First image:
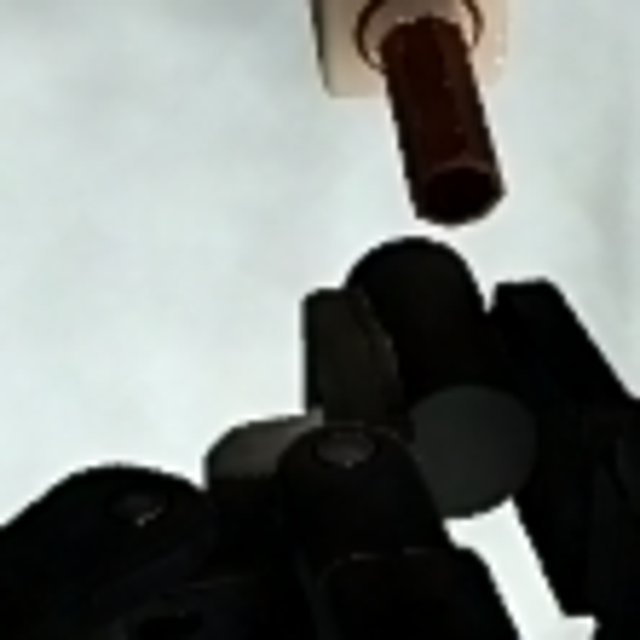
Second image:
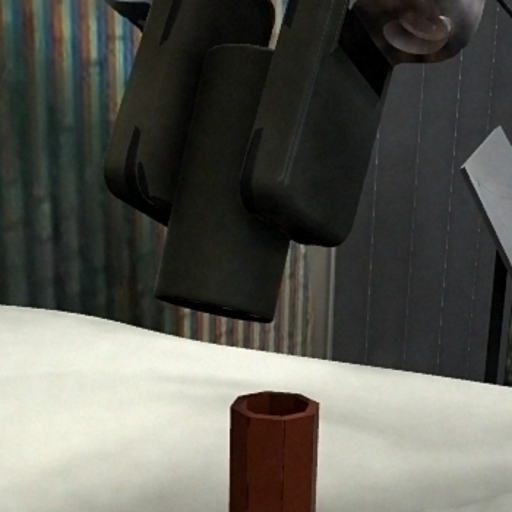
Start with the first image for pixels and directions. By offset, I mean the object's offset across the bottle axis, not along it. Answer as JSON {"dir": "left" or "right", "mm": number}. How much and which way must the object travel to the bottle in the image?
{"dir": "right", "mm": 9}

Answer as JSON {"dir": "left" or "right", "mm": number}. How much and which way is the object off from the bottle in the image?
{"dir": "left", "mm": 9}

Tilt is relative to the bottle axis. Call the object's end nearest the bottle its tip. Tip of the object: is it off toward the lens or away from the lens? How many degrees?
Away from the lens, 21.0°

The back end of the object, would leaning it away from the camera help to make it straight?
Yes

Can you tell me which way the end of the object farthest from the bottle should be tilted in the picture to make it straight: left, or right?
Left

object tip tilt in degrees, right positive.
-5.2

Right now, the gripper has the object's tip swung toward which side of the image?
Left

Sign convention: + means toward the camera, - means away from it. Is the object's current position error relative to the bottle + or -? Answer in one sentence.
The error is -.
